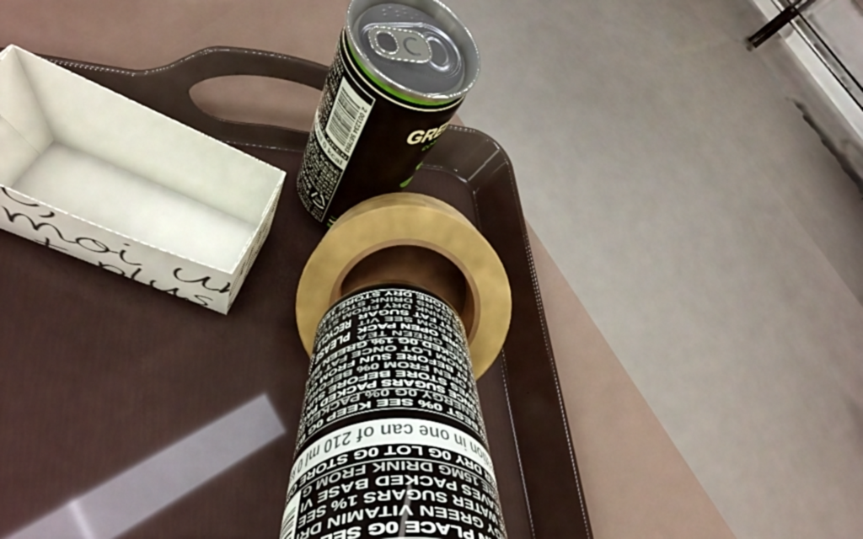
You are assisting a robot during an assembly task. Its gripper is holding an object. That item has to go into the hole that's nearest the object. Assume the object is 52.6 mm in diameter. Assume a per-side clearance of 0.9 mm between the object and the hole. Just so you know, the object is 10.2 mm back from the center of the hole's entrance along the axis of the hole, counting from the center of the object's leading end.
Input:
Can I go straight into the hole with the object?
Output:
No. Swing the object's rear end 19° nearer to the camera, pivoting on its leading end. Move the object 0.57 cm to the right and 0.08 cm nearer to the camera. Then push it straight in.

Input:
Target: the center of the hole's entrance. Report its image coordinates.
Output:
(405, 313)

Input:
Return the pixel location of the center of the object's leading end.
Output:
(390, 325)

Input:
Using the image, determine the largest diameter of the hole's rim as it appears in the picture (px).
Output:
140 px

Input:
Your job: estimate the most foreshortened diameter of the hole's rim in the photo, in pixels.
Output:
131 px

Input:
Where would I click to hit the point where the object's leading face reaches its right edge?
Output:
(449, 322)

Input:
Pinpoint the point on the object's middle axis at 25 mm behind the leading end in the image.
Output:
(391, 376)

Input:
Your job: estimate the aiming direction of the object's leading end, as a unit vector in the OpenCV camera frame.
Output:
[-0.08, -0.57, 0.82]

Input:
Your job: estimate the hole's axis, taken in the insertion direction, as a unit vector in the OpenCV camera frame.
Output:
[-0.08, -0.26, 0.96]

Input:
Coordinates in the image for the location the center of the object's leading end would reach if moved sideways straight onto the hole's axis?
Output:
(406, 322)

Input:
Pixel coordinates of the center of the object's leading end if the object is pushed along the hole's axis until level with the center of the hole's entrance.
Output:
(390, 315)
